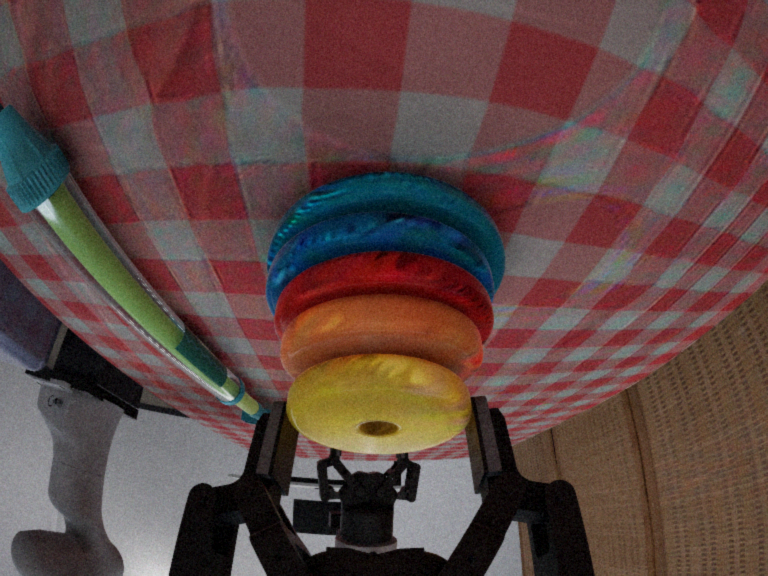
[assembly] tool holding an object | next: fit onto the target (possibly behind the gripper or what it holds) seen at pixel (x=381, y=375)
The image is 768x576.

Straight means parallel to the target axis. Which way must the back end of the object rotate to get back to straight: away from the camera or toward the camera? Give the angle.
Away from the camera, 10°
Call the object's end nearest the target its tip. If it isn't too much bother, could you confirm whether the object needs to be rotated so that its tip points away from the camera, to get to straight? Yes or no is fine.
No
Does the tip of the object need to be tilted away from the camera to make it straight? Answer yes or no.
no
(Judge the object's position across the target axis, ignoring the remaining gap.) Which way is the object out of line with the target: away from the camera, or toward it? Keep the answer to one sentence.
It is out of line away from the camera.
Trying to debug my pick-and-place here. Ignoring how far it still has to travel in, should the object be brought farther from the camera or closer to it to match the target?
Closer
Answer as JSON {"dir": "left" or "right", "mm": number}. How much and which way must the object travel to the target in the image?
{"dir": "right", "mm": 1.2}
